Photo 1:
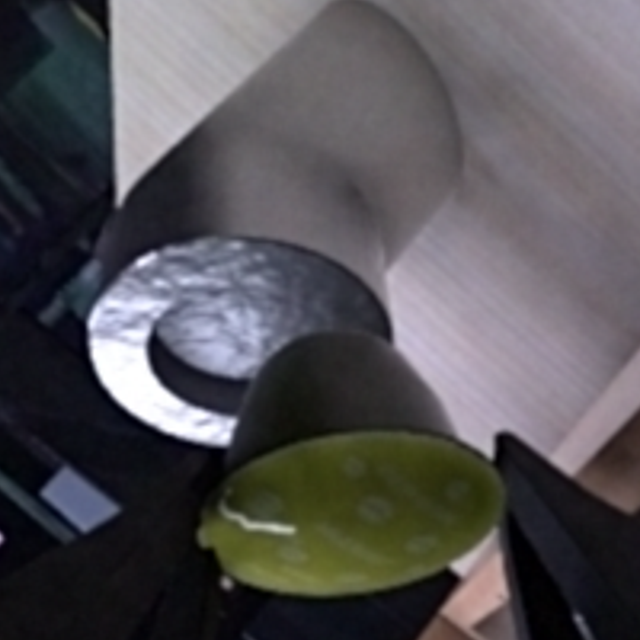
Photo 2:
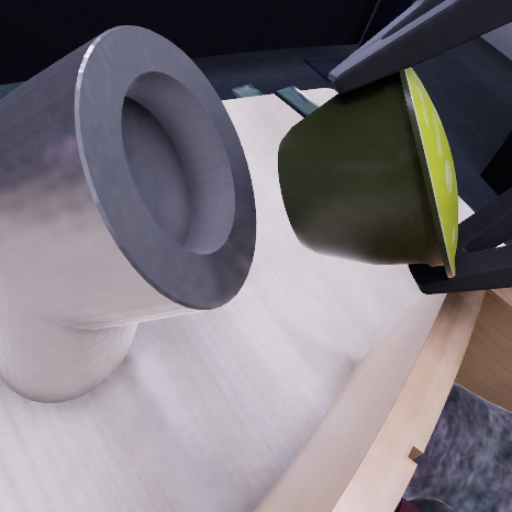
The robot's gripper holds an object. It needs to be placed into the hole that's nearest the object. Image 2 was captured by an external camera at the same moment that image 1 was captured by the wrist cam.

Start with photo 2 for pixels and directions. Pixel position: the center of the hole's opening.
(185, 160)

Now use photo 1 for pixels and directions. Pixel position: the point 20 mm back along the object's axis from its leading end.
(341, 455)

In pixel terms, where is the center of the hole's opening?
(243, 358)

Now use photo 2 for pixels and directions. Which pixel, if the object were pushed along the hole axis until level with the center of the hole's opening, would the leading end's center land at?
(236, 211)

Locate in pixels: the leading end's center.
(297, 193)

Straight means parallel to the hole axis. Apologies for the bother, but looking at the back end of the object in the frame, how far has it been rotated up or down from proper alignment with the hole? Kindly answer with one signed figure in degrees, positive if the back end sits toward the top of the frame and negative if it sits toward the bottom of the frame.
-4°

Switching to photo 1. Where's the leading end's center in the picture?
(329, 375)

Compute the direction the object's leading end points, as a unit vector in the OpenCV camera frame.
[-0.08, -0.76, 0.65]

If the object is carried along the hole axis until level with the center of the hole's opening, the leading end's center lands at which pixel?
(326, 314)

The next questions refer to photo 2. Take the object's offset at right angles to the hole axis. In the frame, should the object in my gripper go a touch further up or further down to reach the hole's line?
up

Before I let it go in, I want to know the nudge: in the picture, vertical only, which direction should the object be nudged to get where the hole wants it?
Up

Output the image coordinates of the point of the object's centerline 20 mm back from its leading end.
(373, 175)

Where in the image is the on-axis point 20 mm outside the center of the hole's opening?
(260, 132)

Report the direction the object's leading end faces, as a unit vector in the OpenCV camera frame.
[-0.83, 0.20, 0.51]

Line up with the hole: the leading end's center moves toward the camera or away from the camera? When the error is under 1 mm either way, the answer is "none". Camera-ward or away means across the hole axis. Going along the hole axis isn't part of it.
toward

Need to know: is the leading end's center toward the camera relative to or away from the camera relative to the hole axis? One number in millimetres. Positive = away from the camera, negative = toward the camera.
17

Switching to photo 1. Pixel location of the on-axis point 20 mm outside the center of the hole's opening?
(240, 427)
